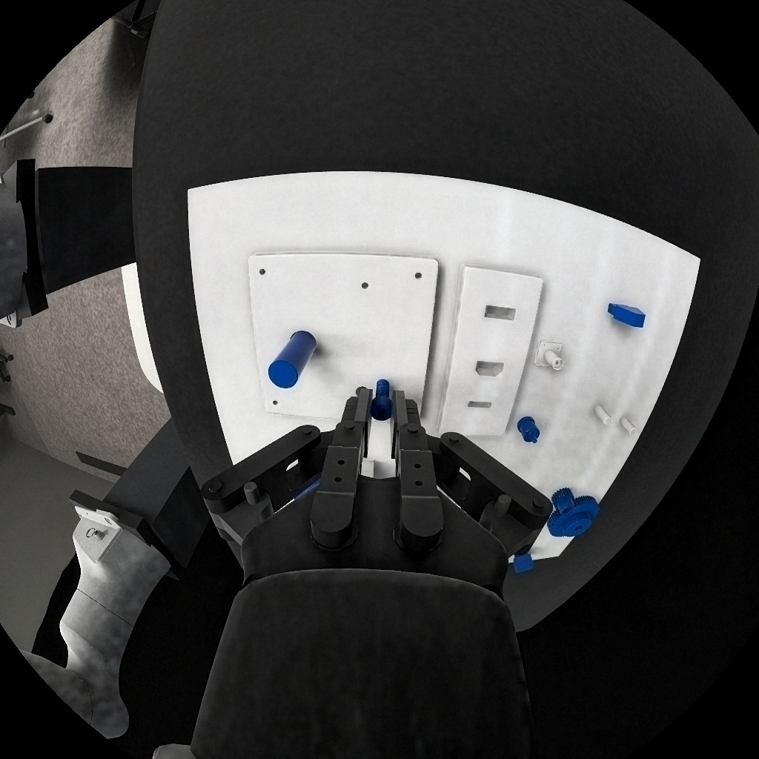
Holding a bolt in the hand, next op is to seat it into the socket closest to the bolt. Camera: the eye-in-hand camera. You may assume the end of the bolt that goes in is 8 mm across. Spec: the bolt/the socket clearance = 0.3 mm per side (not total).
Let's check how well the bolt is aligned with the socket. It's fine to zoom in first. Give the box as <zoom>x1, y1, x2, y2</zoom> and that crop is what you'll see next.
<zoom>350, 350, 450, 450</zoom>
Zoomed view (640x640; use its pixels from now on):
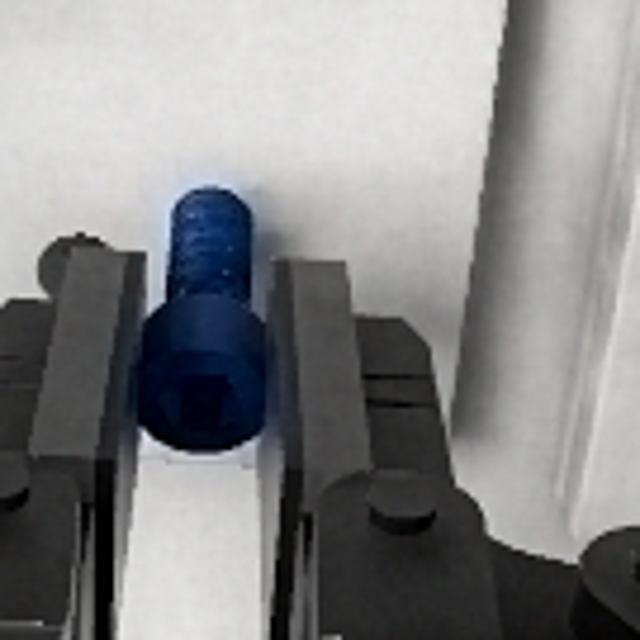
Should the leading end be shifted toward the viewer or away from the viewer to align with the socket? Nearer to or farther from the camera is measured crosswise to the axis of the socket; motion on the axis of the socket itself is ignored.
Away
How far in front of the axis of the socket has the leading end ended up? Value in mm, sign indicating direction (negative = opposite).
8.7
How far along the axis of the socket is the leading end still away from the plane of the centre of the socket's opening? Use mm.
0.7 mm
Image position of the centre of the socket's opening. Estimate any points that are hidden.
(81, 273)
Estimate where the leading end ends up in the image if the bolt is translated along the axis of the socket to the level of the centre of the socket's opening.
(213, 214)
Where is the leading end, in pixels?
(213, 218)
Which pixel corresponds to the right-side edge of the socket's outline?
(125, 279)
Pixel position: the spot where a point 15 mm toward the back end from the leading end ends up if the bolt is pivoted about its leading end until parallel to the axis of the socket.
(207, 297)
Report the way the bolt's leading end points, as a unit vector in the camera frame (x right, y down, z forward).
[0.05, -0.57, 0.82]
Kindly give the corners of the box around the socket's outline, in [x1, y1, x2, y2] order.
[38, 236, 125, 310]
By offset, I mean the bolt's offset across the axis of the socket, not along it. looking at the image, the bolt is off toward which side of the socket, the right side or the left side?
the right side
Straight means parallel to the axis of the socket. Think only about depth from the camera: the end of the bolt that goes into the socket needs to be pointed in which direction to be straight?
Away from the camera
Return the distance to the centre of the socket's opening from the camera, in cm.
20.2 cm
